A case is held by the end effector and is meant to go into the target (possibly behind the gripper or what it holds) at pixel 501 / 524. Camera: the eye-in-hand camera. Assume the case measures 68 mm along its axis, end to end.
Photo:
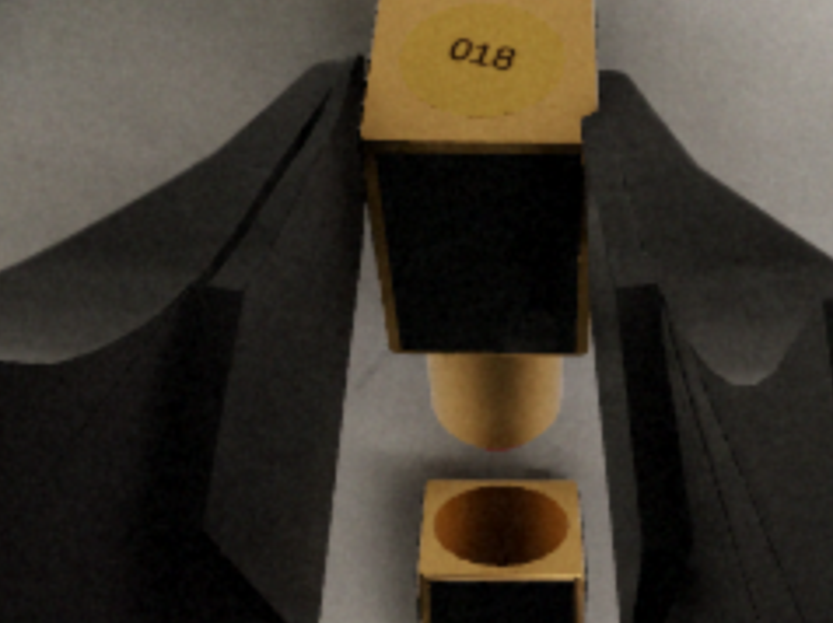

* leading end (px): [497, 414]
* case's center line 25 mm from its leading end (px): [492, 310]
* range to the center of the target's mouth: 20.1 cm
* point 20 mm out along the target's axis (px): [499, 413]
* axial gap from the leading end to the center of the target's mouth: 20.4 mm
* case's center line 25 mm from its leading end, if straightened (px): [495, 255]
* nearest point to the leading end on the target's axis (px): [499, 411]
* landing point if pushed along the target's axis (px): [499, 527]
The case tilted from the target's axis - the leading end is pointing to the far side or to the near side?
far side
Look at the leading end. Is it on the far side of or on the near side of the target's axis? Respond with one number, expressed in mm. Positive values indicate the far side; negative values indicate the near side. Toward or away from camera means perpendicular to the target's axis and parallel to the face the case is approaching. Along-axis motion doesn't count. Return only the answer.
-0.7
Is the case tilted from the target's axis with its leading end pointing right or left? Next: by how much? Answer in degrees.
1.0° right
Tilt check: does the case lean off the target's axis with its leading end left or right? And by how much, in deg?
1.0° right
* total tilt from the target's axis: 24.5°
